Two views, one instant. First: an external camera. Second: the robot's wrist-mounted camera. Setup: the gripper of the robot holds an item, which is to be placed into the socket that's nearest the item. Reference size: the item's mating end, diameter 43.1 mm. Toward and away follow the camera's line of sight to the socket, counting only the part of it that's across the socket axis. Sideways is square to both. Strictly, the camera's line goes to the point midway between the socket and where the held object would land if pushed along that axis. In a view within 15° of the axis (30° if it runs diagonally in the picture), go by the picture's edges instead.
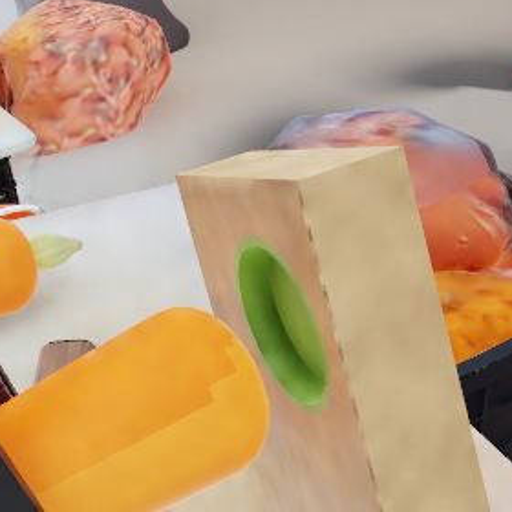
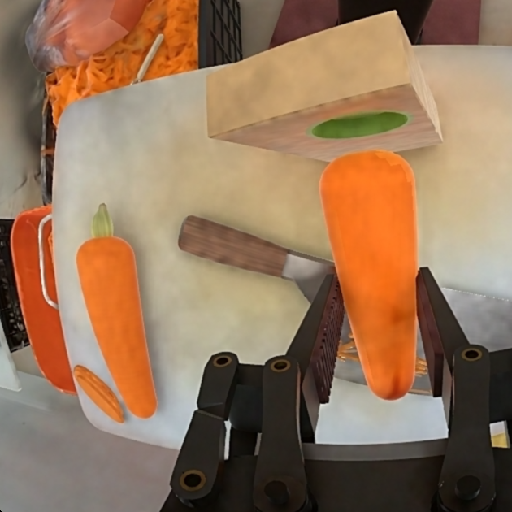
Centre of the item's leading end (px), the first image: (248, 363)
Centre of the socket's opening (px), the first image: (277, 324)
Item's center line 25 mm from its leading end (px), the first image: (166, 406)
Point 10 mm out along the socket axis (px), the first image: (245, 336)
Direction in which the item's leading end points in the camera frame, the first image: [0.89, -0.41, 0.19]
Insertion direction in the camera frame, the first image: [0.92, -0.29, 0.27]
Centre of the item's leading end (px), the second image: (363, 151)
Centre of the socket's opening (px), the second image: (359, 126)
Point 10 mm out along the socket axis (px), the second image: (363, 147)
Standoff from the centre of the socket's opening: 10.1 mm
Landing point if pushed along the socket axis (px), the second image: (360, 130)
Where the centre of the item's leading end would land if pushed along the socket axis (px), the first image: (280, 350)
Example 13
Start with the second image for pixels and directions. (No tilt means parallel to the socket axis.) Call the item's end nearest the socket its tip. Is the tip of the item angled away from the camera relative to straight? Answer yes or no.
no
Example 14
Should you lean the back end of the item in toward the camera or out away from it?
toward
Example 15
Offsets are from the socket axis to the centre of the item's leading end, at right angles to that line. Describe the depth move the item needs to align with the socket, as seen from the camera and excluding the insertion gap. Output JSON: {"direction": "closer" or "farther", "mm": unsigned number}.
{"direction": "closer", "mm": 8.7}
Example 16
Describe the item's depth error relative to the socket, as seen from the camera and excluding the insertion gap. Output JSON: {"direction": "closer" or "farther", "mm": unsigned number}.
{"direction": "farther", "mm": 8.7}
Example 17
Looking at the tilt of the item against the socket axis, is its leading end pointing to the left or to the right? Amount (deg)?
1° right
